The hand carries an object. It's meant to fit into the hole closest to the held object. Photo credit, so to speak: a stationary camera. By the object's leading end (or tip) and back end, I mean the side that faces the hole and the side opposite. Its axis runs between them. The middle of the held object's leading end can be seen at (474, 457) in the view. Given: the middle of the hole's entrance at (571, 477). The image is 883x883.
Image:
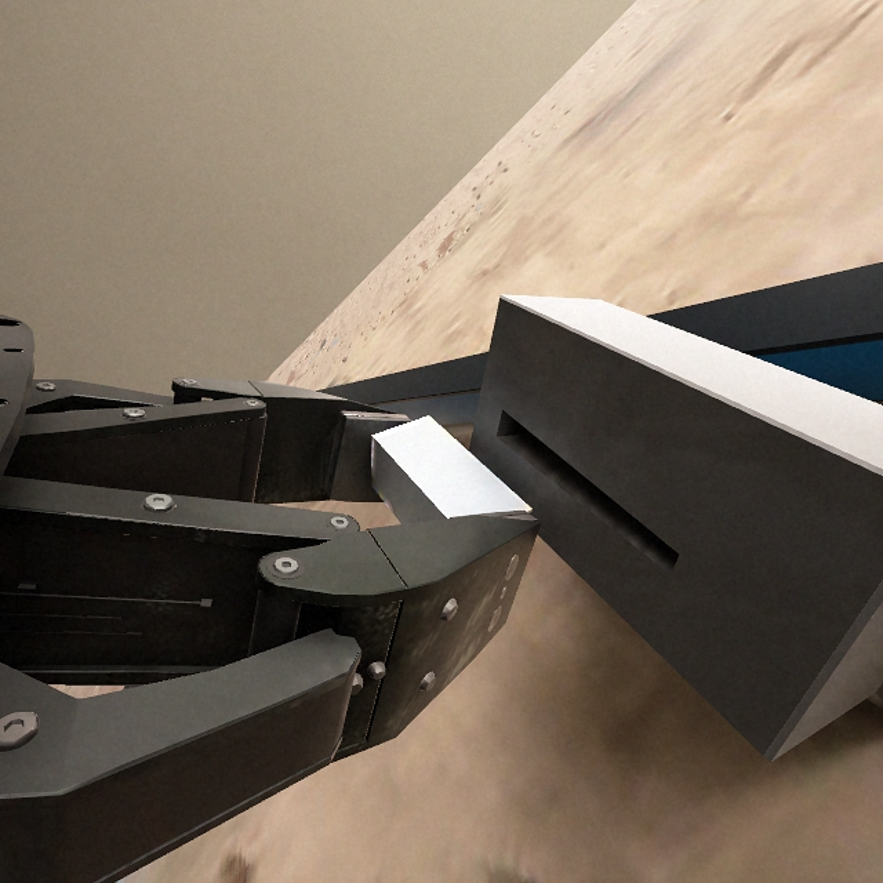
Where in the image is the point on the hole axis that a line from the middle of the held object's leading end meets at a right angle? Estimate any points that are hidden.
(560, 479)
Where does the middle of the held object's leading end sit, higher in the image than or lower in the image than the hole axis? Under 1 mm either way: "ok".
higher
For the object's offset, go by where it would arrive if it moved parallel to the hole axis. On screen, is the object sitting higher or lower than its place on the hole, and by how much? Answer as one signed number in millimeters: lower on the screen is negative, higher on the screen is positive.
+7.6 mm
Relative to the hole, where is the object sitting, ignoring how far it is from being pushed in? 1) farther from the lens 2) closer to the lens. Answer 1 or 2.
1
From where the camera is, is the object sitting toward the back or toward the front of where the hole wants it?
back
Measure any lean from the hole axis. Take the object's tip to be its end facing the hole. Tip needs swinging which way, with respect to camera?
Away from the camera.
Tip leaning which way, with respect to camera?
Toward the camera.
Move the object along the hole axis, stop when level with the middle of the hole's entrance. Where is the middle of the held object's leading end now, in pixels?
(484, 456)
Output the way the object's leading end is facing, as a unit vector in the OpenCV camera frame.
[0.87, -0.25, 0.44]
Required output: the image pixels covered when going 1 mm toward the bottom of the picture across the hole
4.9
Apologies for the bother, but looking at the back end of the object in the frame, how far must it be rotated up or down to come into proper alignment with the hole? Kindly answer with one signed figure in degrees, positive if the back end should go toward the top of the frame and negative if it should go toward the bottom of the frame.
+9°
